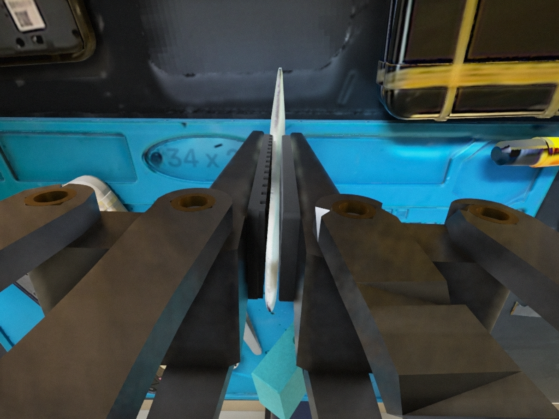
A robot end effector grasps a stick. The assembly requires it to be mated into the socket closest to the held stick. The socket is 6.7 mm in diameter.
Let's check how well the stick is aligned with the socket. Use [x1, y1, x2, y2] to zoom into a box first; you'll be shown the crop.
[230, 280, 330, 380]
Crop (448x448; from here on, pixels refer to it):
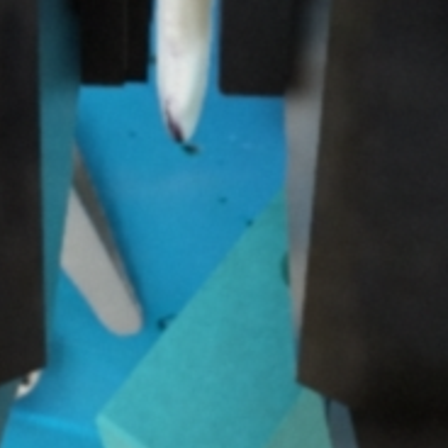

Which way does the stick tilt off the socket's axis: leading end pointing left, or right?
left

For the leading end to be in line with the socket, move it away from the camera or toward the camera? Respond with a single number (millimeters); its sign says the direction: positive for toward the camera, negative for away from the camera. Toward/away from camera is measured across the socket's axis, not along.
14.9

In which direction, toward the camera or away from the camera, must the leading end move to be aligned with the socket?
toward

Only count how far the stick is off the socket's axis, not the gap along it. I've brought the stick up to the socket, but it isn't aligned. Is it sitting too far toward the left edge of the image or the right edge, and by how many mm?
The left edge, 12.2 mm

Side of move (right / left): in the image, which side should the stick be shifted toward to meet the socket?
Right

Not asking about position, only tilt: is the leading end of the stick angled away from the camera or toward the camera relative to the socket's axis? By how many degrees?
4° away
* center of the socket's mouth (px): (308, 267)
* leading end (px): (179, 137)
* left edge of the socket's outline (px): (279, 273)
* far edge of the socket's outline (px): (303, 242)
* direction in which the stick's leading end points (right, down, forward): [-0.04, 0.82, 0.57]
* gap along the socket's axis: 8.2 mm
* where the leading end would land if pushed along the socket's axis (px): (189, 181)
